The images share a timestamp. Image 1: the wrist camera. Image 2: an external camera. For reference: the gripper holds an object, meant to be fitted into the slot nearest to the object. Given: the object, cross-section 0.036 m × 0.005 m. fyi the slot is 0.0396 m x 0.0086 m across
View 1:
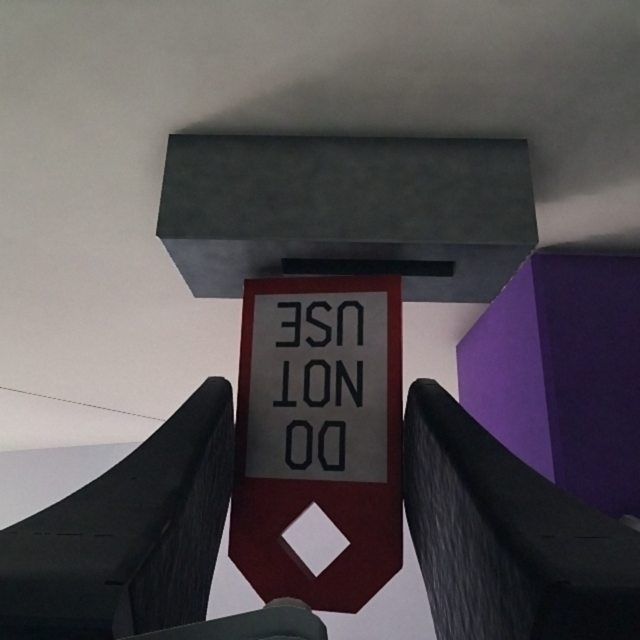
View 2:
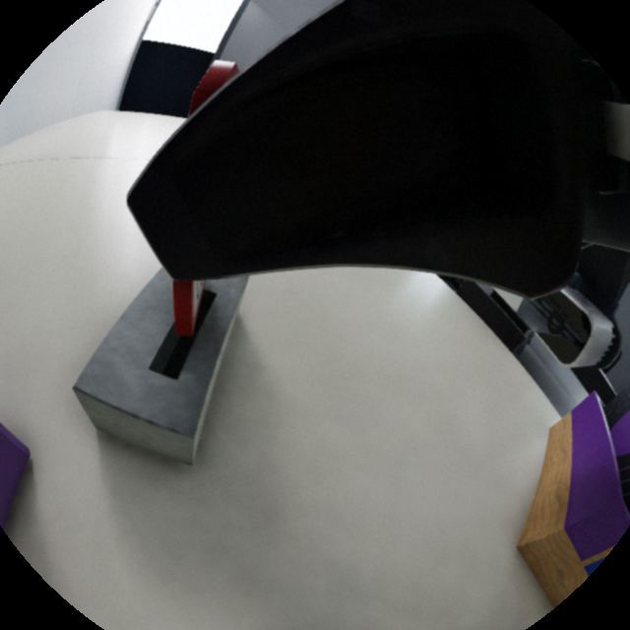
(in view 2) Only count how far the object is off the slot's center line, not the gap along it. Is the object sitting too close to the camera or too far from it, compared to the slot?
Too far

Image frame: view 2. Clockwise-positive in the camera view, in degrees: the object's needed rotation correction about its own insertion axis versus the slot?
11°

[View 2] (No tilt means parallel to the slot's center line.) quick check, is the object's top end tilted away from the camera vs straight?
yes

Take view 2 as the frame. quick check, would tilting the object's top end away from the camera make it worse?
yes

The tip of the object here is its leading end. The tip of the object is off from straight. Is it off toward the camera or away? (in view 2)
toward

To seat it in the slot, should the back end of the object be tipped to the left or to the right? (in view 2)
right

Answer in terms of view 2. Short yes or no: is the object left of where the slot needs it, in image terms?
No

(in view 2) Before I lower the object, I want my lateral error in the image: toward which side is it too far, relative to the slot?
The right.

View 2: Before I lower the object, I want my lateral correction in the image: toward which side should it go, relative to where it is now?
The left.
